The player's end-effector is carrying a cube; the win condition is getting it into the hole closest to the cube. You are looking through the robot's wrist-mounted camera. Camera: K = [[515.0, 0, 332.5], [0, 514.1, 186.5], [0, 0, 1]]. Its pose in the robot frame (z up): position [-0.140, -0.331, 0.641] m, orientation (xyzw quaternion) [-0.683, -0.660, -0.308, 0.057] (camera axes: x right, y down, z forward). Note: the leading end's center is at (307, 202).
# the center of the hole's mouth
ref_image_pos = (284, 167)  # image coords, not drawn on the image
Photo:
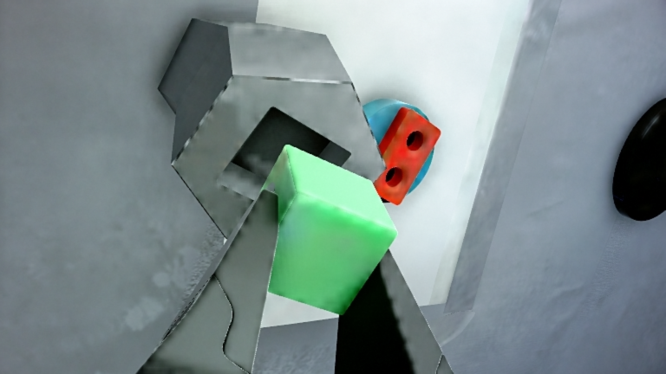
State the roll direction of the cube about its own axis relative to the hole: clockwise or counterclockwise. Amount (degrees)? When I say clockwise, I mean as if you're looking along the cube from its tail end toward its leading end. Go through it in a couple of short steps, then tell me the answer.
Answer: Across its leading end, its midline runs from (262, 184) to (348, 218)
Matched to the hole, that would run from (266, 179) to (345, 223)
So it's rolled about 8° counterclockwise
Answer: 8° counterclockwise

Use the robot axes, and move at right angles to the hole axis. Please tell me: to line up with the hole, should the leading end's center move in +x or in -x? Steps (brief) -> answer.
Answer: Move right ≈ -3.9 mm, along [-0.26, 0.90, 0.35]
Move away from the camera ≈ -2.0 mm, along [0.93, 0.32, -0.15]
x: -3.9 × -0.26 + -2.0 × 0.93 = -0.8 mm
Answer: -x

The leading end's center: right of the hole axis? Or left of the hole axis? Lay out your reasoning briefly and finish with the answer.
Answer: Leading end at (307, 202), hole at (284, 167)
Gap along the axis ≈ 16.6 mm
Pushed straight in, it lands at (298, 169)
Its miss has a component of 12.9 px right
Scale that way ≈ 3.32 px/mm
Offset = 12.9 / 3.32 = 3.9 mm
Answer: Right

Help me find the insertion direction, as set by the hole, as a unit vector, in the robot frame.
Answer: [-0.25, 0.29, -0.93]

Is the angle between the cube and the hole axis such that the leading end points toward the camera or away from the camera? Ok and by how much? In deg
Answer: 7° away

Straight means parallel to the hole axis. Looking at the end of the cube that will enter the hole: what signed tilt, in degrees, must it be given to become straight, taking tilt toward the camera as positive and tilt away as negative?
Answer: 7°

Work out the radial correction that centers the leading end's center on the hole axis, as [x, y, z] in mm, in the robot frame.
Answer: [-0.9, -4.2, -1.0]

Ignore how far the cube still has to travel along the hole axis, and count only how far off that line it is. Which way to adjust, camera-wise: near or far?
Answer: Near.

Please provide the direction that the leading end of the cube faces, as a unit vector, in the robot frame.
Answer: [-0.12, 0.33, -0.94]
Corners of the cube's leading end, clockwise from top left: (285, 142), (372, 180), (326, 254), (241, 224)
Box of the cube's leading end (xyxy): [241, 142, 372, 254]
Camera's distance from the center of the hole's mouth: 15.6 cm
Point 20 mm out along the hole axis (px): (293, 207)
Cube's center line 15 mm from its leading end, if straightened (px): (316, 237)
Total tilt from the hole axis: 7°
